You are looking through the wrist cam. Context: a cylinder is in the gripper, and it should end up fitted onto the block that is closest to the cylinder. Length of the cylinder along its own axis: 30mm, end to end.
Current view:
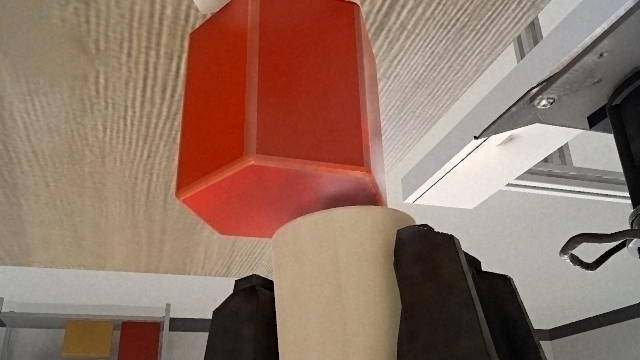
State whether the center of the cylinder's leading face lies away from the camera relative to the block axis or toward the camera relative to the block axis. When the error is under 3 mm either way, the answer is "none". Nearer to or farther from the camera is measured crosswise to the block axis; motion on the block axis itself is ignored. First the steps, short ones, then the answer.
Leading end at [343, 233], block at [287, 209]
Gap along the axis ≈ 5.6 mm
Pushed straight on, it lands at [342, 206]
Its miss has a component of 1.0 px toward the camera
Scale that way ≈ 1.88 px/mm
Offset = 1.0 / 1.88 = 0.5 mm
=> none
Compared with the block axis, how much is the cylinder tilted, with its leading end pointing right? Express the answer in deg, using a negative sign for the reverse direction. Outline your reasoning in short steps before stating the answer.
Leading end at [343, 233]
20 mm back along its center line: [357, 337]
If it were straight, that would be at [348, 338]
The difference has a component of 8.6 px right
At about 5.53 px/mm, that's 8.6 / 5.53 = 1.6 mm
Its tail end leans asin(1.6 / 20) = 5° that way, so its leading end points left
=> -5
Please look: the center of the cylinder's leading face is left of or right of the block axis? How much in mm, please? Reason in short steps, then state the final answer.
Leading end at [343, 233], block at [287, 209]
Gap along the axis ≈ 5.6 mm
Pushed straight on, it lands at [342, 206]
Its miss has a component of 55.1 px right
Scale that way ≈ 5.0 px/mm
Offset = 55.1 / 5.0 = 11.0 mm
=> right, 11.0 mm
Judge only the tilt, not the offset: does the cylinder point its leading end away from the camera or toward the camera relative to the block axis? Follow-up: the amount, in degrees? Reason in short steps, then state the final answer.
If it were straight, the cylinder would be seen about 71° from end-on
It's seen about 70° from end-on
Its tail end leans 71 - 70 = 1° toward the camera, so its leading end points away from the camera
=> away, 1°
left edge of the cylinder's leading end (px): [270, 240]
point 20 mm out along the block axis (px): [287, 309]
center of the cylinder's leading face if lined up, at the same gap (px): [287, 235]
